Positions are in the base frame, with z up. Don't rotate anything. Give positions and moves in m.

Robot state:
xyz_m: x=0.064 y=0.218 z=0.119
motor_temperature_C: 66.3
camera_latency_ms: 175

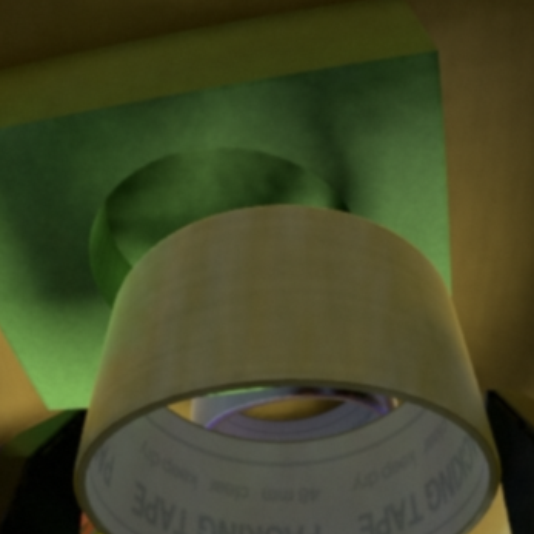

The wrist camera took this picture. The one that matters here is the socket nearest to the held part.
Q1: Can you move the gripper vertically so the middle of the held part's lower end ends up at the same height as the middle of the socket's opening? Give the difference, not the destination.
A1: x=0.000 y=0.000 z=-0.045

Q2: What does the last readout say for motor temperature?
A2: 66.3 C
